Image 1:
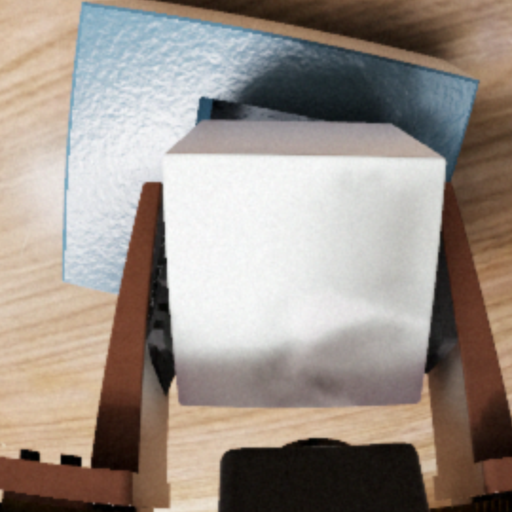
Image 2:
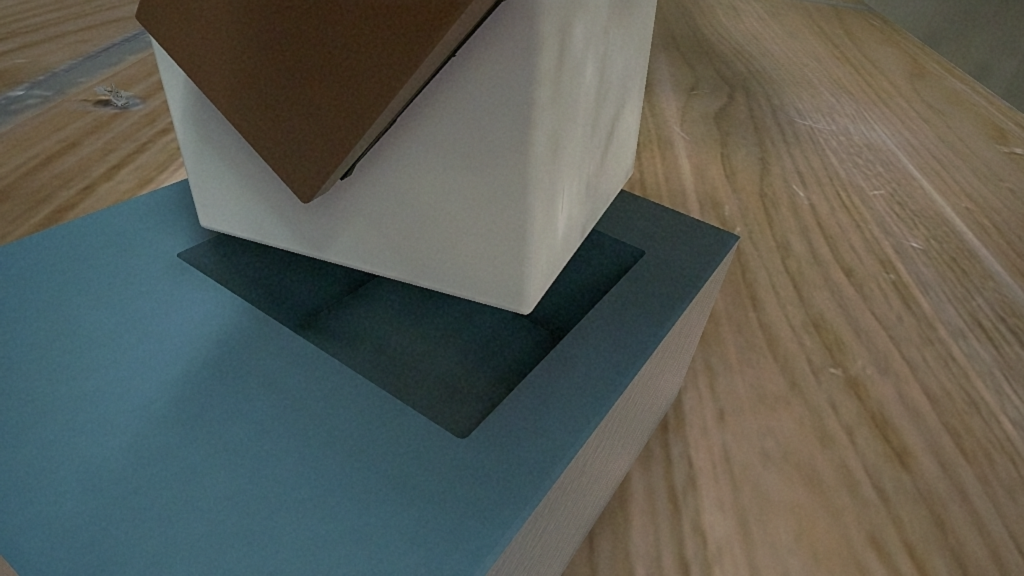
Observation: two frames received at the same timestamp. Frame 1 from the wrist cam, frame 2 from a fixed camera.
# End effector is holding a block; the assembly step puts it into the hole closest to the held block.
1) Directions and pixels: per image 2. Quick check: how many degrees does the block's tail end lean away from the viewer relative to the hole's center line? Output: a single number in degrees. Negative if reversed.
6

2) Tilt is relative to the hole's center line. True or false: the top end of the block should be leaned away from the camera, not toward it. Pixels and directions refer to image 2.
False
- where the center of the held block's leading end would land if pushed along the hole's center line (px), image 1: (295, 207)
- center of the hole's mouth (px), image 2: (428, 253)

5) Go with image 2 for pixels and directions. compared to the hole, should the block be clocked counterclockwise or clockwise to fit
clockwise

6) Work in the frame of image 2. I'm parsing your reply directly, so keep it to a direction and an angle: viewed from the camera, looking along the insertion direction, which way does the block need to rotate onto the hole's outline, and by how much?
clockwise 10°
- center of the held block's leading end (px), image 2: (439, 198)
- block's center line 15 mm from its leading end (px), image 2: (436, 110)

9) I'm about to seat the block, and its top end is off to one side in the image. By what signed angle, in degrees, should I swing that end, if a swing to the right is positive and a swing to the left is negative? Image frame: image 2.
4°
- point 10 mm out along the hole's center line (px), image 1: (277, 224)
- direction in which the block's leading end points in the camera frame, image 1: [-0.08, -0.24, 0.97]
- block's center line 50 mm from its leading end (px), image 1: (302, 292)
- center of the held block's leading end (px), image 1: (295, 218)
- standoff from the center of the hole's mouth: 8.0 mm
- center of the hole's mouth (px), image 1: (278, 210)
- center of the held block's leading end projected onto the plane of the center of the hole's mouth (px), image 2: (437, 238)
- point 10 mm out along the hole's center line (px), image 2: (430, 202)

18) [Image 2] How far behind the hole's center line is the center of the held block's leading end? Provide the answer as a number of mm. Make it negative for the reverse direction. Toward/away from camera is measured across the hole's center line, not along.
4.8

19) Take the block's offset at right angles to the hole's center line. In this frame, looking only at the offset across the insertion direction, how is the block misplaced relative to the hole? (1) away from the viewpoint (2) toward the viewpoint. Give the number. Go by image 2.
1

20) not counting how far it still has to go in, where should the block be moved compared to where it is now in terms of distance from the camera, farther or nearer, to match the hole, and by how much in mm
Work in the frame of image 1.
farther, 1.4 mm

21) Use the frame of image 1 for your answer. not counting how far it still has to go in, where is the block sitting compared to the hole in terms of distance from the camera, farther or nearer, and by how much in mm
nearer, 1.4 mm
